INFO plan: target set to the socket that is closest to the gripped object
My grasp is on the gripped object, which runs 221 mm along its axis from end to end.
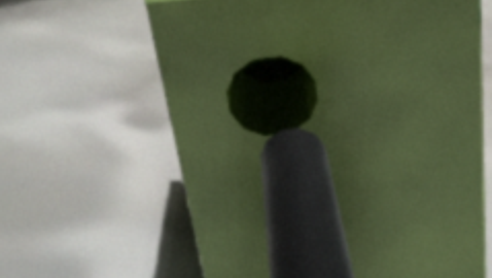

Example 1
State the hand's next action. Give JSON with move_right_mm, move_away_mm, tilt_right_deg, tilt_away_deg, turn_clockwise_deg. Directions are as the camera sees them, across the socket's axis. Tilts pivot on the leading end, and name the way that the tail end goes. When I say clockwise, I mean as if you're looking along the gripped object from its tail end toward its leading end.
{"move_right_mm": -1.9, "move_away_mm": -3.8, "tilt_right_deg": 1, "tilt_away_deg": 0, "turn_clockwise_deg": 0}
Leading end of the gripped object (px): (293, 153)
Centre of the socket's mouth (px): (272, 96)
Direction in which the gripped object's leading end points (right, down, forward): [-0.12, -0.47, 0.87]
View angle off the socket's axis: 24.2 deg
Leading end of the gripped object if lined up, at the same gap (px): (273, 122)
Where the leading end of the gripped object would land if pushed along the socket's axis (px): (291, 126)
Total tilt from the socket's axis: 0.5 deg
